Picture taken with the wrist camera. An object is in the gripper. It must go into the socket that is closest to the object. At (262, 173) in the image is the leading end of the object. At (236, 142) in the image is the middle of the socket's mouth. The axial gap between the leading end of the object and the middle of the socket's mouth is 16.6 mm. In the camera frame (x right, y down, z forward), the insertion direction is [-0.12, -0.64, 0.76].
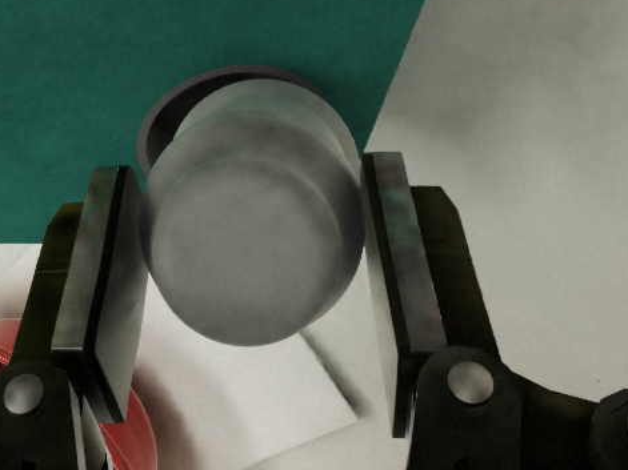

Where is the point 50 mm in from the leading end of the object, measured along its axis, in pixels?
(250, 226)
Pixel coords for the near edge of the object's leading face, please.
(247, 79)
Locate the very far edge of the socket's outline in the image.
(250, 200)
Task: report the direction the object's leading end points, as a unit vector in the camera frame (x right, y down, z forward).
[0.12, -0.06, 0.99]
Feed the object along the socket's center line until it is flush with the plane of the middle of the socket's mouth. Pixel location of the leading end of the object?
(250, 126)
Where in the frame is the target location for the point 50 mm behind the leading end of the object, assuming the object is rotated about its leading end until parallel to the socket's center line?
(311, 369)
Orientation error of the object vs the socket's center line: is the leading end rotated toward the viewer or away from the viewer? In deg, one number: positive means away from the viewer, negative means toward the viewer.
38
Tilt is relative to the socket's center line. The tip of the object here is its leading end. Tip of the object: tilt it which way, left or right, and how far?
5° to the left
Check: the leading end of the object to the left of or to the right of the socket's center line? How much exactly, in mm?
Right, 4.6 mm
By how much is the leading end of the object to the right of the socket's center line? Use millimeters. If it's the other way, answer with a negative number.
4.6
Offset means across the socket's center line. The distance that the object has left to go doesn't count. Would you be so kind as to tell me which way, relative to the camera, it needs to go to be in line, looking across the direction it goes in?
Away from the camera
